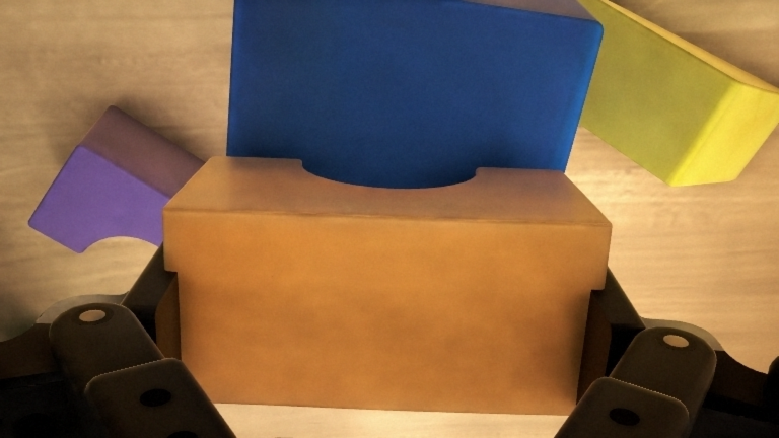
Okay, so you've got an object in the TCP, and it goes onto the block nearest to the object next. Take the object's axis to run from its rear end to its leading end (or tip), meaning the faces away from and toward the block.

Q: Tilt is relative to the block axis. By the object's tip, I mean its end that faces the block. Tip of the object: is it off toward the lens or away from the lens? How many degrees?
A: Away from the lens, 11.5°

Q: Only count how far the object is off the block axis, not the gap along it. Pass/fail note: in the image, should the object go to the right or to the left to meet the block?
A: To the right

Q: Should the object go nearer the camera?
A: Yes

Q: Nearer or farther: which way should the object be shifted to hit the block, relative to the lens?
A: Nearer

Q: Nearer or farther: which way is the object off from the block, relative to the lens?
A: Farther

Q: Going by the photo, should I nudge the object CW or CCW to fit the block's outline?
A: Nudge it 5.4° CW.

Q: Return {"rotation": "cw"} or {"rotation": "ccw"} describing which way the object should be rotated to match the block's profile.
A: {"rotation": "cw"}

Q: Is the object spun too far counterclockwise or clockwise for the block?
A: Counterclockwise
